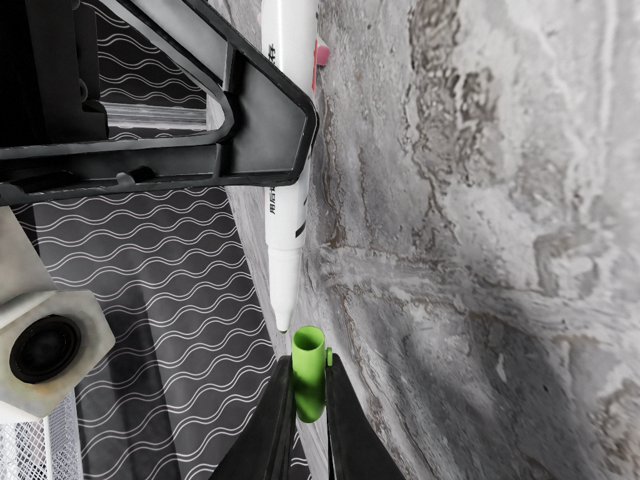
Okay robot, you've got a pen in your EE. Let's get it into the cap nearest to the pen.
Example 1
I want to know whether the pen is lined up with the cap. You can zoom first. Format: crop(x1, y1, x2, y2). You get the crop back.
crop(220, 250, 360, 390)
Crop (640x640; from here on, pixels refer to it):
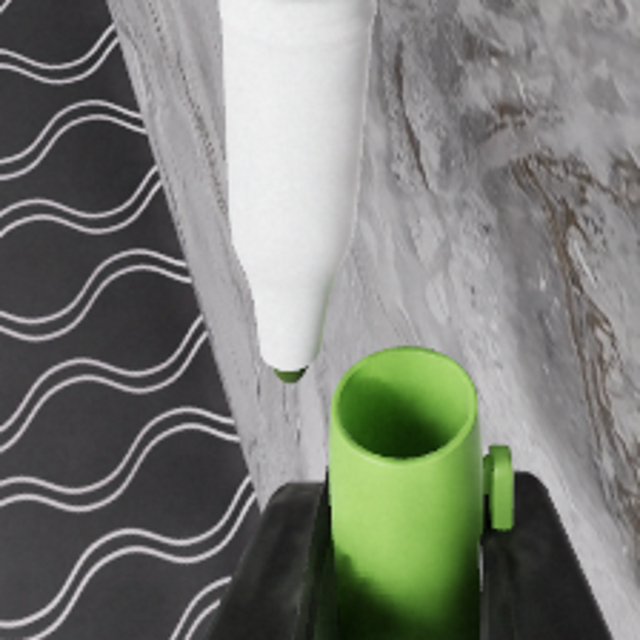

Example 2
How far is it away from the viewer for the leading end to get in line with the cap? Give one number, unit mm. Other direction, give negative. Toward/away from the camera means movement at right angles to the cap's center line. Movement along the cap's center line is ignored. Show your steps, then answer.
Leading end at [289, 379], cap at [404, 401]
Gap along the axis ≈ 5.3 mm
Pushed straight in, it lands at [295, 433]
Its miss has a component of 18.5 px toward the viewer
Scale that way ≈ 11.34 px/mm
Offset = 18.5 / 11.34 = 1.6 mm
=> +1.6

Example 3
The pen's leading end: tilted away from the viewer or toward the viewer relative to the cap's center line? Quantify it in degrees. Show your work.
If it were straight, the pen would be seen about 43° from end-on
It's seen about 43° from end-on
Its rear end leans 43 - 43 = 0°
=> 0°

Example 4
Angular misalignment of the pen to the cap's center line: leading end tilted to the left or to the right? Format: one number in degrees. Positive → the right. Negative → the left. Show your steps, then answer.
Leading end at [289, 379]
20 mm back along its center line: [295, 141]
If it were straight, that would be at [266, 143]
The difference has a component of 28.6 px to the right
At about 16.58 px/mm, that's 28.6 / 16.58 = 1.7 mm
Its rear end leans asin(1.7 / 20) = 5° that way, so its leading end points to the left
=> -5

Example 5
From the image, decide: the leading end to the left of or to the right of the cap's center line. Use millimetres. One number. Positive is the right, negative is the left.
-8.0

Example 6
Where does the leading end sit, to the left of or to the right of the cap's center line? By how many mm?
left, 8.0 mm

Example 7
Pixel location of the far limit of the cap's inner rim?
[398, 352]

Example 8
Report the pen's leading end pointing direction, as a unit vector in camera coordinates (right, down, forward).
[-0.08, 0.90, 0.43]

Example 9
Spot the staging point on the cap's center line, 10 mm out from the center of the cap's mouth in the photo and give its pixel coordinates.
[401, 299]
